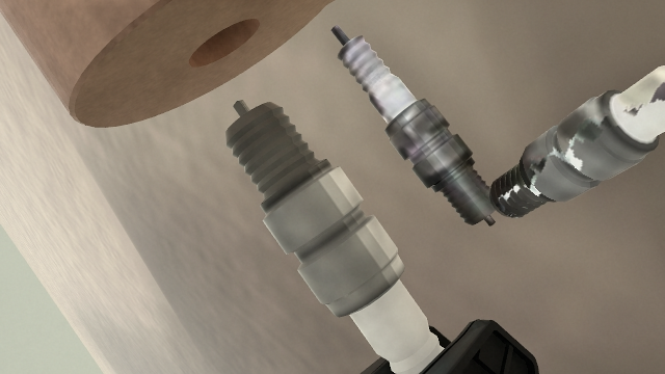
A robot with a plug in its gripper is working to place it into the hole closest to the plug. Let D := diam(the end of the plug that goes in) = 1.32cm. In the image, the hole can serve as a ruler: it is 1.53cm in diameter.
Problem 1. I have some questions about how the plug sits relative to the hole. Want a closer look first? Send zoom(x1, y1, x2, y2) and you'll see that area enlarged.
zoom(70, 0, 410, 340)
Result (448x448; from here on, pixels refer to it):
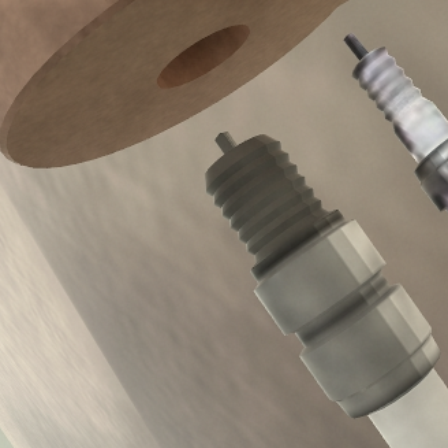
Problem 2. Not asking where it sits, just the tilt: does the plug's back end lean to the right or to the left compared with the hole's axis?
right
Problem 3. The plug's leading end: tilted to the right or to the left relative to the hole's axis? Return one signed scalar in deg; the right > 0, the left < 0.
-2
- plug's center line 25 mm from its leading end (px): (316, 271)
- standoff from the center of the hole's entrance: 9 mm
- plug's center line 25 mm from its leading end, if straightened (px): (310, 274)
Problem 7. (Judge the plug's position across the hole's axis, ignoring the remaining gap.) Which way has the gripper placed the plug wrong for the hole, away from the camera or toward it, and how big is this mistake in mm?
Away from the camera, 4 mm.
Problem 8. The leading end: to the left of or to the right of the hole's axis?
left
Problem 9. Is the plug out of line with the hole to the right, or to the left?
left
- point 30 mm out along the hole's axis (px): (319, 236)
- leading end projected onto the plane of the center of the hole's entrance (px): (184, 79)
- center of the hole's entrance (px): (204, 57)
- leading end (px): (219, 133)
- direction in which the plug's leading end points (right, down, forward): [-0.58, -0.82, 0.00]
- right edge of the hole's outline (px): (250, 28)
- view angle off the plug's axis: 75°
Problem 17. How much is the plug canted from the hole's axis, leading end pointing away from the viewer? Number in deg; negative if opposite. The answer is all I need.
5
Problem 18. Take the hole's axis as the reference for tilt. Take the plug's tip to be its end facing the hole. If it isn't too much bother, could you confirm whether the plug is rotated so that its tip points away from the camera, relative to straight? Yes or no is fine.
Yes
